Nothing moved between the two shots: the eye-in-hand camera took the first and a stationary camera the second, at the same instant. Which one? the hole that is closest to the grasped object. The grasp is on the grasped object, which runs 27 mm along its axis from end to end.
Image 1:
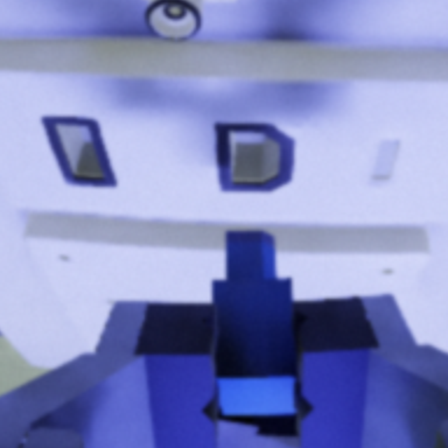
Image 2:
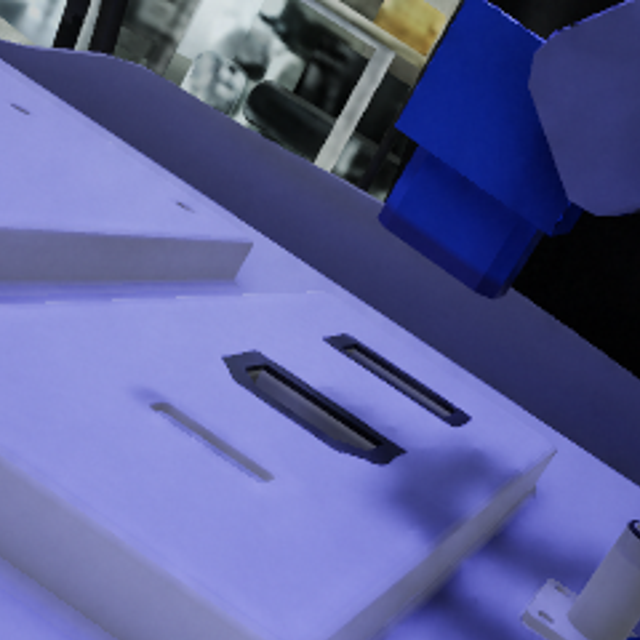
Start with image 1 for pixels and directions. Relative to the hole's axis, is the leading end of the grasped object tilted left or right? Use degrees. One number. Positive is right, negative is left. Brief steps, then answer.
Leading end at x=251, y=254
20 mm back along its center line: x=255, y=359
If it were straight, that would be at x=246, y=360
The difference has a component of 8.9 px right
At about 6.19 px/mm, that's 8.9 / 6.19 = 1.4 mm
Its back end leans asin(1.4 / 20) = 4° that way, so its leading end points left
Answer: -4
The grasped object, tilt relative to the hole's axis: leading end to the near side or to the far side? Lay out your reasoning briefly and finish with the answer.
Leading end at x=251, y=254
20 mm back along its center line: x=255, y=359
If it were straight, that would be at x=246, y=360
The difference has a component of 1.2 px to the near side
At about 1.87 px/mm, that's 1.2 / 1.87 = 0.6 mm
Its back end leans asin(0.6 / 20) = 2° that way, so its leading end points to the far side
Answer: far side
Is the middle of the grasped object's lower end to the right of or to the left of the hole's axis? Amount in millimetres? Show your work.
Leading end at x=251, y=254, hole at x=254, y=160
Gap along the axis ≈ 24.2 mm
Pushed straight in, it lands at x=256, y=147
Its miss has a component of 1.1 px right
Scale that way ≈ 4.92 px/mm
Offset = 1.1 / 4.92 = 0.2 mm
Answer: 0.2 mm right
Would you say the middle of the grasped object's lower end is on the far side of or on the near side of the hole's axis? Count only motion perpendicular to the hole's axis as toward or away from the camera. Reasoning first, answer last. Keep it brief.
Image 1: leading end at x=251, y=254, hole at x=254, y=160
Image 2: leading end at x=439, y=258, hole at x=309, y=407
Let g be the gap along the axis, d the offset away from image 1's camera, and s the offset to the right in image 1
s ≈ 0.2 mm
In image 1 it looks 16.9 mm out along the axis: 0.81 g + 0.59 d = 16.9
In image 2 it looks 4.3 mm across the axis (right is positive): -0.96 d - 0.3 s = 4.3
Solving: g = 24.2 mm, d = -4.5 mm
Answer: near side
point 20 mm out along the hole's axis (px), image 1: x=250, y=245
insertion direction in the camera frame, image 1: [0.04, -0.71, 0.71]
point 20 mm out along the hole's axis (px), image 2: x=390, y=268
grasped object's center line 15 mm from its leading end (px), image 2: x=506, y=147
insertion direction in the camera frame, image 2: [-0.53, 0.81, 0.25]
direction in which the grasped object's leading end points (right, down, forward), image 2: [-0.54, 0.78, 0.32]
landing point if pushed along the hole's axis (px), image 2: x=338, y=428
